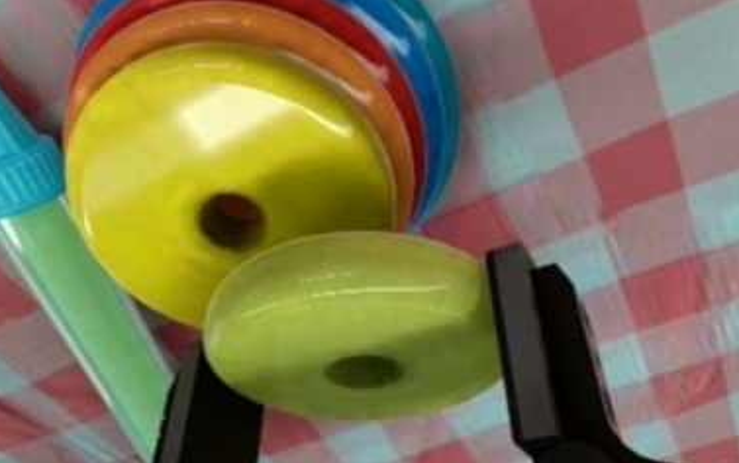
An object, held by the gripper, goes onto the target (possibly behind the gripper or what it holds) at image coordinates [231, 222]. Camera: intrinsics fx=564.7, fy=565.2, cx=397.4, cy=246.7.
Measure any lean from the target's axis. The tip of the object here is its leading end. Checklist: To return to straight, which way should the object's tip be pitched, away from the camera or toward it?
The tip should be pitched 19° away from the camera.
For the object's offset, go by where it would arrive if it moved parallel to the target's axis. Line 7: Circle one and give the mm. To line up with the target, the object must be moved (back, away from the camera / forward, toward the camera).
Forward, toward the camera, 6.6 mm
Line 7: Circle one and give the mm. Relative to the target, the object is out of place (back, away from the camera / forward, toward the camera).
Back, away from the camera, 6.6 mm
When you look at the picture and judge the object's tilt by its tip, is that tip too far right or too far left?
The tip is too far left.
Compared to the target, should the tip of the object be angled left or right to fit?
Right.
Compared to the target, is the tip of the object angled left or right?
Left.
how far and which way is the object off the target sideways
33.7 mm right
